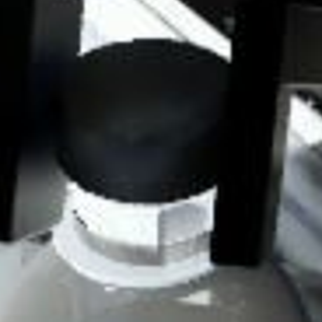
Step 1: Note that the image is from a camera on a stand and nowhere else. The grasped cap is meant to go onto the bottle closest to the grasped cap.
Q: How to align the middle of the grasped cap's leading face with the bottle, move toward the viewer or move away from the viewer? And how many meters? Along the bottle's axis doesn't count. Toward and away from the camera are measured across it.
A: 0.0006 m toward
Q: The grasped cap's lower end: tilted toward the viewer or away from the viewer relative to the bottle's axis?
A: away
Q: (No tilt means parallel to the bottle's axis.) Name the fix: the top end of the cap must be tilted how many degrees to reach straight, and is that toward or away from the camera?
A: 7 degrees away from the camera
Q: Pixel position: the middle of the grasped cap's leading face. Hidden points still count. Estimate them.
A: [153, 143]
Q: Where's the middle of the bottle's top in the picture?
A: [152, 166]
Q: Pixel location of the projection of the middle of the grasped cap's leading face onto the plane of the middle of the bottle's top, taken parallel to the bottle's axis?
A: [154, 164]
